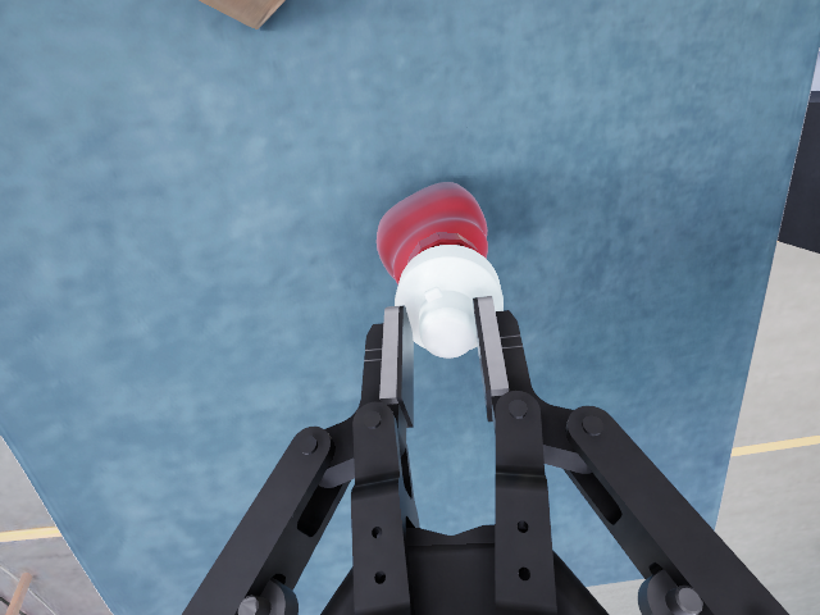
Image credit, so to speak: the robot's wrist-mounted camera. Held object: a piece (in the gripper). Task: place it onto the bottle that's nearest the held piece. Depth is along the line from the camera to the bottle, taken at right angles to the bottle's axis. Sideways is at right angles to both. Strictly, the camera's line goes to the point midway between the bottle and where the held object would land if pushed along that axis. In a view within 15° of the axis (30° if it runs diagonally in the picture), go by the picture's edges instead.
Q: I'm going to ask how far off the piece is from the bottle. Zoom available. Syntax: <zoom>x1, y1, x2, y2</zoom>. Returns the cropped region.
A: <zoom>380, 210, 530, 360</zoom>
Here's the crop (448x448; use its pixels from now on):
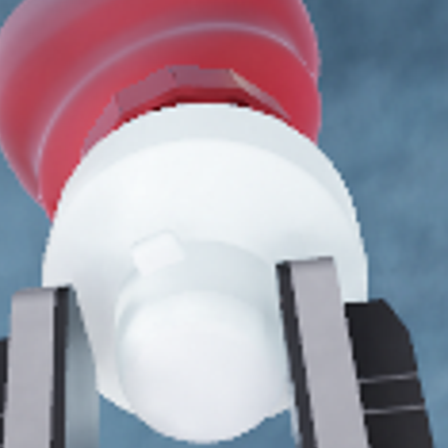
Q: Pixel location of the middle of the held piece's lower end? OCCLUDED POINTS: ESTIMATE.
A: (204, 246)
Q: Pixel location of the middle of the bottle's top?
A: (199, 200)
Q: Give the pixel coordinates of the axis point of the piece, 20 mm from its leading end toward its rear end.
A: (202, 314)
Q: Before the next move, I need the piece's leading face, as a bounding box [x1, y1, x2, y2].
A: [53, 102, 357, 375]
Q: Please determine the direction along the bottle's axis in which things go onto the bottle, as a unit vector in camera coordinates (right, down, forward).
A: [-0.05, -0.39, 0.92]
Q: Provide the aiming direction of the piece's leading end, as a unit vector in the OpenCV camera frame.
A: [0.09, -0.46, 0.88]
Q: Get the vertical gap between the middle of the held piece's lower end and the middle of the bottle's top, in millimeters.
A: 19.8
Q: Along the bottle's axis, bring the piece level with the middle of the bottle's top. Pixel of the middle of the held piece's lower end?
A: (186, 199)
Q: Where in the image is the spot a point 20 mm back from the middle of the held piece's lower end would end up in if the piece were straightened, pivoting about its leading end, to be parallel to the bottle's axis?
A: (225, 304)
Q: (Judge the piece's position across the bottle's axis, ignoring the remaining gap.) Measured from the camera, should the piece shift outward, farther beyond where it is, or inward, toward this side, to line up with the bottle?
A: Outward
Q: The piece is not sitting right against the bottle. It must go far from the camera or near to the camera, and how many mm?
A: Far from the camera, by 1.0 mm.
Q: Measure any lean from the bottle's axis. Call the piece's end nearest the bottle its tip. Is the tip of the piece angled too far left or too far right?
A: Too far right
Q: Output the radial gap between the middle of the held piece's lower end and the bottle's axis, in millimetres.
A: 2.0
